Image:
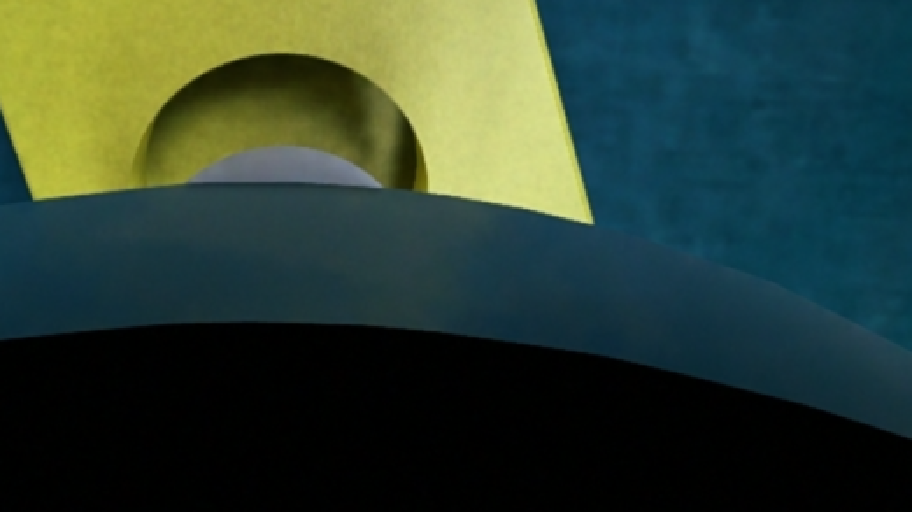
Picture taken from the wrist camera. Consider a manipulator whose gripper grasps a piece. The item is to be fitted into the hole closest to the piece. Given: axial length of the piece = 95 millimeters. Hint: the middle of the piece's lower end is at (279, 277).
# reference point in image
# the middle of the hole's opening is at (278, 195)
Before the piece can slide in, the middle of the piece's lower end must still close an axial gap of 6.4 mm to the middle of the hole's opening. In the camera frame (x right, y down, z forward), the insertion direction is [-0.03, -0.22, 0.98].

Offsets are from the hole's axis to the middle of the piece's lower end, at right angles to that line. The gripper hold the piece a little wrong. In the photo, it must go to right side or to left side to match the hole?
Left side

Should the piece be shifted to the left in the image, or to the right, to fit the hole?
It should be shifted to the left.

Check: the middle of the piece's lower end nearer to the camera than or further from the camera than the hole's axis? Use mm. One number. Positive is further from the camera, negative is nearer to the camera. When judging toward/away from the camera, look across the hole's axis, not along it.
13

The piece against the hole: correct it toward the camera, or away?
toward the camera

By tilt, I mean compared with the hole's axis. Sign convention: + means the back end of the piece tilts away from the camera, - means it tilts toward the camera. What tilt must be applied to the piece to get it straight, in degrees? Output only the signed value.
+7

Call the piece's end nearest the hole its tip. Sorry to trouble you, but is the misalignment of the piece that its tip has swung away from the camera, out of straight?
Yes
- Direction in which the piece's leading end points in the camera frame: [-0.05, -0.10, 0.99]
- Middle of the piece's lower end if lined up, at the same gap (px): (278, 204)
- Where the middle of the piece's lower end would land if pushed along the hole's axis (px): (279, 266)
